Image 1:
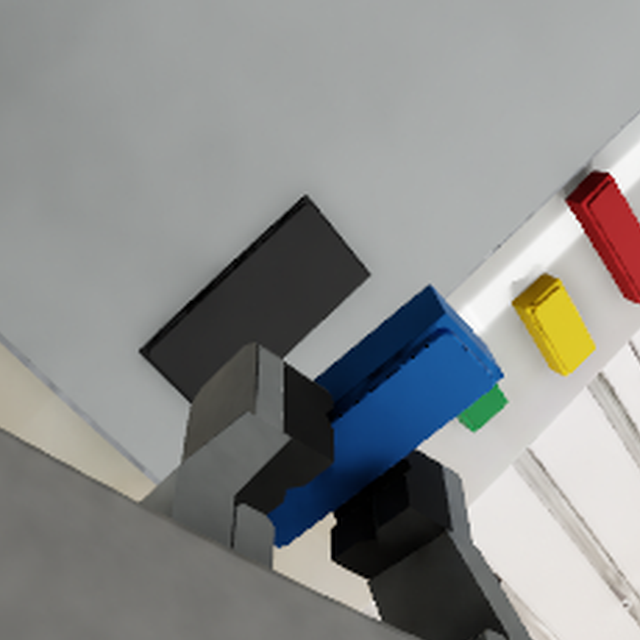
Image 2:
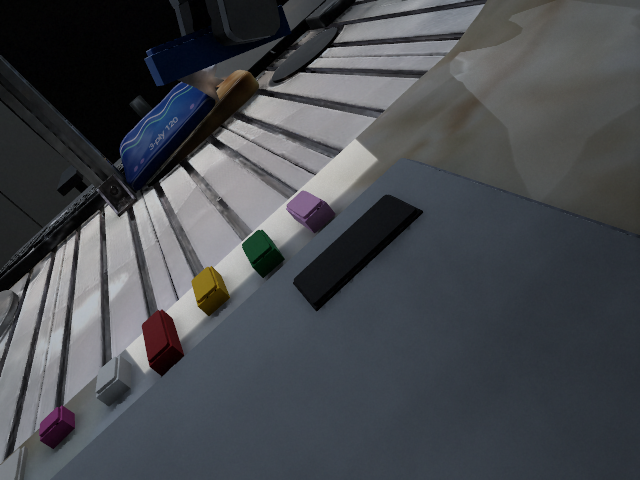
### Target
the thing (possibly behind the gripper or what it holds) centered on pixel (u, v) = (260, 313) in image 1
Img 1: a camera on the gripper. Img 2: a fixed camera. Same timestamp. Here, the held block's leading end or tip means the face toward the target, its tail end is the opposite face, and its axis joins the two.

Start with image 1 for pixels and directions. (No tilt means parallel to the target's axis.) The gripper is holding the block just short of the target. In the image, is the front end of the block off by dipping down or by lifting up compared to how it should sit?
up
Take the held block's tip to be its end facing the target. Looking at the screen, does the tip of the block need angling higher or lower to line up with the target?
Lower
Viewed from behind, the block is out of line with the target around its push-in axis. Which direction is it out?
Counterclockwise
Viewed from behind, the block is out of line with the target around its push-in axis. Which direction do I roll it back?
Clockwise
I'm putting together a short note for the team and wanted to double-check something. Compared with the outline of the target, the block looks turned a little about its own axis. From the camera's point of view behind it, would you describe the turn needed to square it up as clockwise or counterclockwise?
Clockwise
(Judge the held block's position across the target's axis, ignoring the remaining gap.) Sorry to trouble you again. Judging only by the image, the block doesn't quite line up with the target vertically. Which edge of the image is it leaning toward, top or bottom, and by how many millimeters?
Top, 11 mm
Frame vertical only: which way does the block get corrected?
Toward the bottom
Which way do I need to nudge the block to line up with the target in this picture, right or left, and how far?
Right, 15 mm
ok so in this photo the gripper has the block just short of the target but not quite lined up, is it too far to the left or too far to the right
too far to the left
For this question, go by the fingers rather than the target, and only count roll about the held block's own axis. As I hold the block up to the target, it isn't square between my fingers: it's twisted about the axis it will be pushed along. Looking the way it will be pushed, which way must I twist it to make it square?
Counterclockwise
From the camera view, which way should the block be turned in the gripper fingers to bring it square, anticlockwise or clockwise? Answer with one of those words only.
anticlockwise
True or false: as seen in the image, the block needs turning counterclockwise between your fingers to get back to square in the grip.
True
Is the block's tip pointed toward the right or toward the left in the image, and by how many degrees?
Toward the right, 12°
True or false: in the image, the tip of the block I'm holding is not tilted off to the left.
True
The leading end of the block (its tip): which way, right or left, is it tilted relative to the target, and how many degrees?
Right, 12°
